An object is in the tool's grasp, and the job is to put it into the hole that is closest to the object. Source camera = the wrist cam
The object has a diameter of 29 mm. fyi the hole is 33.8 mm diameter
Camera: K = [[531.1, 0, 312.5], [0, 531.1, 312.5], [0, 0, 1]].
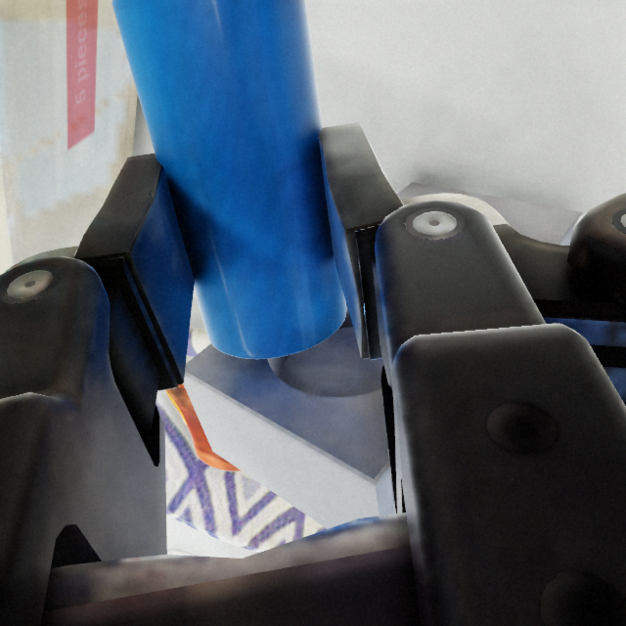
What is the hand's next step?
Swing the object's back end 9° towards the camera, pivoting on its leading end. Move the object 13.1 mm right and 2.8 mm towards the camera. Then push it straight in.

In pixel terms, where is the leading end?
[277, 320]

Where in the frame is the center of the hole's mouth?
[345, 336]

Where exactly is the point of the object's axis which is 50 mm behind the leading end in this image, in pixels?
[221, 55]

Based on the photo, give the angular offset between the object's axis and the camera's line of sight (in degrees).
61°

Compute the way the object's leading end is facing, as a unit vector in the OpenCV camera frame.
[0.15, 0.86, 0.48]

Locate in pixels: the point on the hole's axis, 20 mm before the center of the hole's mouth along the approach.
[332, 256]

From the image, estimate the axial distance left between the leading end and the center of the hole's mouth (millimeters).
5.7 mm

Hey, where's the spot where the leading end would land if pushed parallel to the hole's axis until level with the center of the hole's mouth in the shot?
[282, 341]

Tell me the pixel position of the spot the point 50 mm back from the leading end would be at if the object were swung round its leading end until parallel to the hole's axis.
[211, 63]
